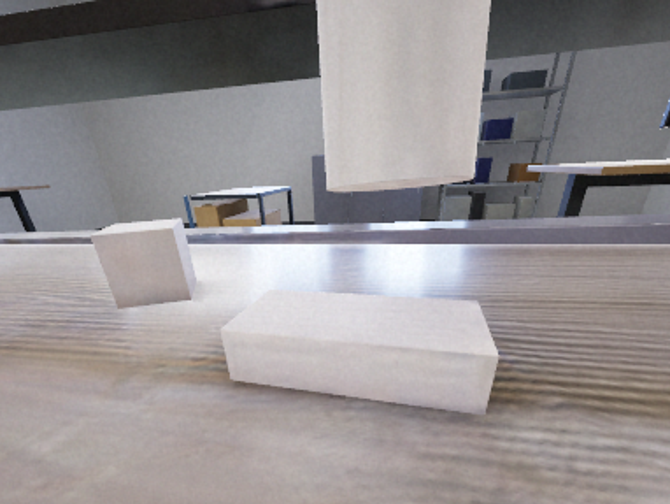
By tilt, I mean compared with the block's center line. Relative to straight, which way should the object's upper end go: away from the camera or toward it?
Its upper end should go toward the camera.
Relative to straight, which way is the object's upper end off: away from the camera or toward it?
Its upper end is off away from the camera.
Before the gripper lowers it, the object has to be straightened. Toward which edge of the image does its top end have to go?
Right
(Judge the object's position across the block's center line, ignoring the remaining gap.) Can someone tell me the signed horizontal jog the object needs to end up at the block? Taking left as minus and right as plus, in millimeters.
-8.4 mm
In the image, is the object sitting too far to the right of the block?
Yes
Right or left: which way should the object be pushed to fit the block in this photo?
It should be pushed to the left.
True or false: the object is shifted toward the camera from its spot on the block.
False
